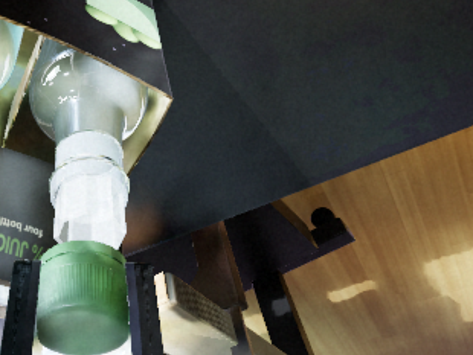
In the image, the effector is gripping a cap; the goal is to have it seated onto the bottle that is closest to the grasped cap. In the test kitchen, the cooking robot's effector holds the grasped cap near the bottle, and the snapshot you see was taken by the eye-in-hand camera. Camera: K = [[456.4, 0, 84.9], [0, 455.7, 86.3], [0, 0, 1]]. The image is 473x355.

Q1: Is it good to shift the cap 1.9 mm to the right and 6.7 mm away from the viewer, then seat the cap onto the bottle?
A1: Not yet. That move goes the wrong way. Shift the cap 1.9 mm to the right and 6.7 mm toward the viewer. Then slide it straight on.
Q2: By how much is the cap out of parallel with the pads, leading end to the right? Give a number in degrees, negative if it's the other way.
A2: 0
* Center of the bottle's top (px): x=89, y=234
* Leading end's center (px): x=82, y=267
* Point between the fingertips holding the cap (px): x=83, y=279
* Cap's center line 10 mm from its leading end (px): x=82, y=301
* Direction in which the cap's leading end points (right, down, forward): [0.00, -0.56, 0.83]
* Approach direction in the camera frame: [0.00, -0.56, 0.83]
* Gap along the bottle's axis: 5.9 mm
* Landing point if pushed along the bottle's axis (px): x=83, y=249
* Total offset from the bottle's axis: 6.9 mm
